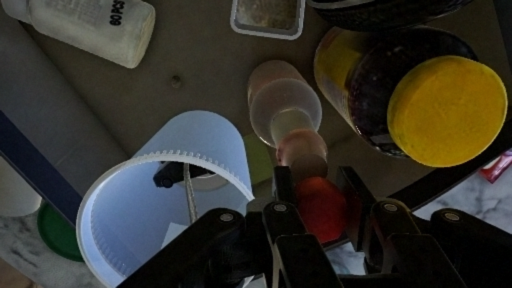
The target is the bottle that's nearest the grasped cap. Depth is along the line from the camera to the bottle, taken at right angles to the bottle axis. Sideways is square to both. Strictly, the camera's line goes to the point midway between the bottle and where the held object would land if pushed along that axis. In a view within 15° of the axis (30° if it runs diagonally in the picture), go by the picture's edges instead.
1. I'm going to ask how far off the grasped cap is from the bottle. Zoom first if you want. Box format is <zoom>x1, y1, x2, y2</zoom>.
<zoom>260, 110, 390, 240</zoom>
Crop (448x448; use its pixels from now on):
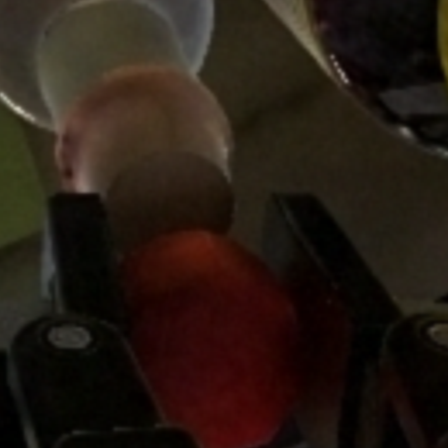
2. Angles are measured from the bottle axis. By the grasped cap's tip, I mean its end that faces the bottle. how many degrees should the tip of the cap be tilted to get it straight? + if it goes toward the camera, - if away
+5°
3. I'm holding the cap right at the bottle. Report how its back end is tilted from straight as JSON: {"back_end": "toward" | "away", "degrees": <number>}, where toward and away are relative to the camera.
{"back_end": "toward", "degrees": 5}
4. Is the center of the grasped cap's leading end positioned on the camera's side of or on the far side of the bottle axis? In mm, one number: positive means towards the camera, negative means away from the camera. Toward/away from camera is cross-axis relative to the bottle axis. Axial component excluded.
-9.9
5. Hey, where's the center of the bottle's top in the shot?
x=169, y=211
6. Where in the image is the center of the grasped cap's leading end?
x=186, y=317
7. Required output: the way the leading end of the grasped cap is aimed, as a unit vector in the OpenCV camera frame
[-0.03, -0.29, 0.96]
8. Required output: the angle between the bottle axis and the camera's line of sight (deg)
28
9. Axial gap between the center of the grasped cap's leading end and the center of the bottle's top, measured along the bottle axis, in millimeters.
10.4 mm
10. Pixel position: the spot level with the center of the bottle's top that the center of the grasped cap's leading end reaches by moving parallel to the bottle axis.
x=171, y=278
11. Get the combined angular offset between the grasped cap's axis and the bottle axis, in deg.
5
